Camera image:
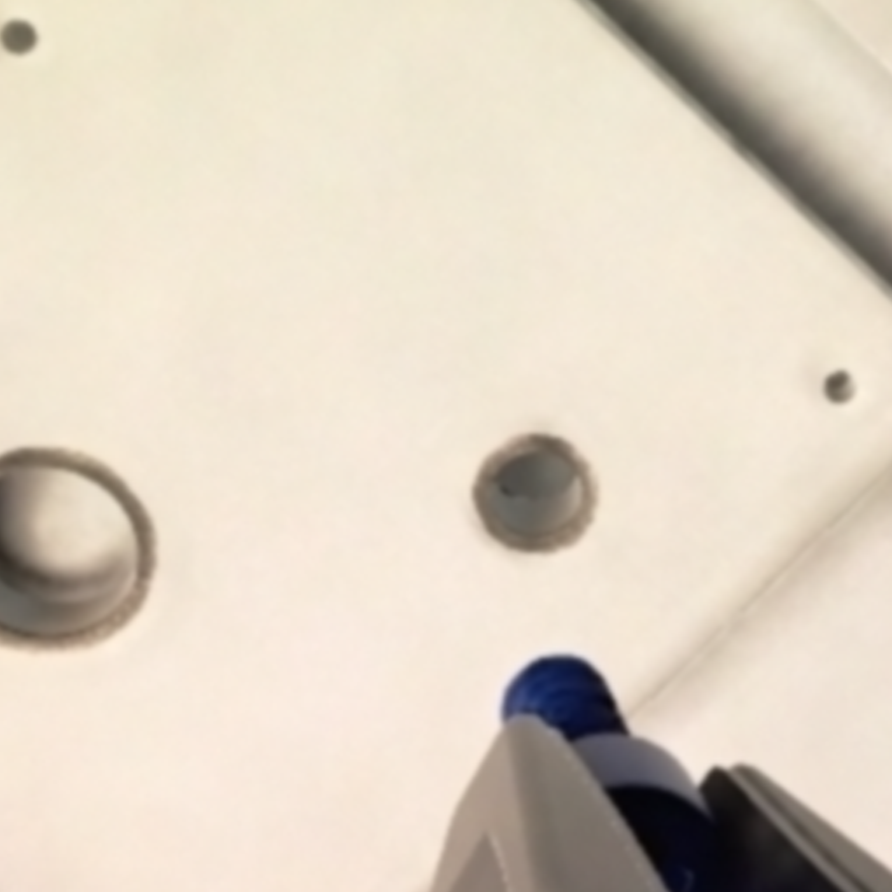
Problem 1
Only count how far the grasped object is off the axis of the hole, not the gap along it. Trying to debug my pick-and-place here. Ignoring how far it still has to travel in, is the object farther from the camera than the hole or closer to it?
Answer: Closer
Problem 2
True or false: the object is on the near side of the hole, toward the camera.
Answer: True
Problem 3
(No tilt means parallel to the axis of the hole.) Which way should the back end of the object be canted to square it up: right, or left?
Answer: It should be canted left.
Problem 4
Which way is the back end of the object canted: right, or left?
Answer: It's canted right.
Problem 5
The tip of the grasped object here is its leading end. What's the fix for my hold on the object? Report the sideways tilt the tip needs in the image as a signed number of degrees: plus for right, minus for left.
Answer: 7°
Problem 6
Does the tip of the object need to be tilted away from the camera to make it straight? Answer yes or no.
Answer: no
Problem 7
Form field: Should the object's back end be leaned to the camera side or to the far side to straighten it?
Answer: The back end should be leaned 7° to the far side.
